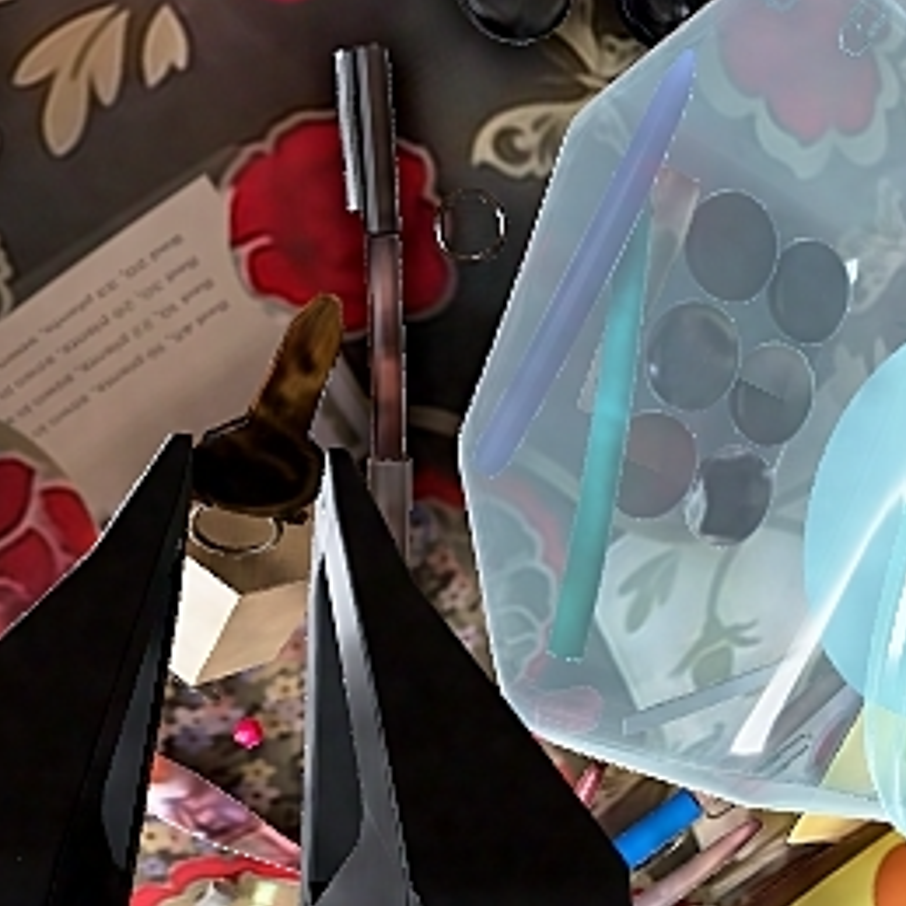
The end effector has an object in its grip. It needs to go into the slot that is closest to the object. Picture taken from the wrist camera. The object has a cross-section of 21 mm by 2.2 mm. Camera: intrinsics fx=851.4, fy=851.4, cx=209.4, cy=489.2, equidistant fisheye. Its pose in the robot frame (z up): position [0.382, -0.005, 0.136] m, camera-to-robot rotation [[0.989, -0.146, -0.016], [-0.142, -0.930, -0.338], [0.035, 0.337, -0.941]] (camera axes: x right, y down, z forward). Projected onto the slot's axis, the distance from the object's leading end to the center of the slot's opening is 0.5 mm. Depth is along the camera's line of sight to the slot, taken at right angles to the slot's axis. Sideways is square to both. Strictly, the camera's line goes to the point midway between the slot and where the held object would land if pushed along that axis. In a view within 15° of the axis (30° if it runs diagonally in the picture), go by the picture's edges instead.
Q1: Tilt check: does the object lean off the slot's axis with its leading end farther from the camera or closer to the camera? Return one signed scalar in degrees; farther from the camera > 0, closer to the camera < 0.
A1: -1
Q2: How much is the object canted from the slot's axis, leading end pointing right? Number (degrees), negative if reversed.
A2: 1
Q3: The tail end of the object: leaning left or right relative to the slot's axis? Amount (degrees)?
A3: Left, 1 degree
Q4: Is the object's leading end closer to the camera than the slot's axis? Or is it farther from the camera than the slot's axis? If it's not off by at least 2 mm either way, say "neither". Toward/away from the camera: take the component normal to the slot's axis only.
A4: Closer
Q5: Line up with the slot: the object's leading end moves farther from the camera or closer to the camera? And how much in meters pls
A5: Farther, 0.012 m
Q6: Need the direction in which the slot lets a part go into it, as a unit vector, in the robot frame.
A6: [-0.32, -0.78, -0.54]
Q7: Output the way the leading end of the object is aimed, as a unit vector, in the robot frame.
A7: [-0.32, -0.79, -0.53]
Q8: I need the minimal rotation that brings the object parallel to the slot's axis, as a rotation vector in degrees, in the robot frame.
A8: [1, 0, 0]
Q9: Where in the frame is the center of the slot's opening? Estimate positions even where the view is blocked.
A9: [248, 505]
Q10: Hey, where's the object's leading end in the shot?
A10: [223, 553]
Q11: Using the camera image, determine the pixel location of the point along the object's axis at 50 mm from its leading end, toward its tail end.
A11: [317, 329]
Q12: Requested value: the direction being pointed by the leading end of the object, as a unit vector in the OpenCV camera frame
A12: [-0.22, 0.60, 0.77]
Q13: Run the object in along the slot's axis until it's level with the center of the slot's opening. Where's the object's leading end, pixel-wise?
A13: [222, 554]
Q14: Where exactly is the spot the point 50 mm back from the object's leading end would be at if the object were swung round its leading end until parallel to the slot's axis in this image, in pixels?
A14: [320, 336]
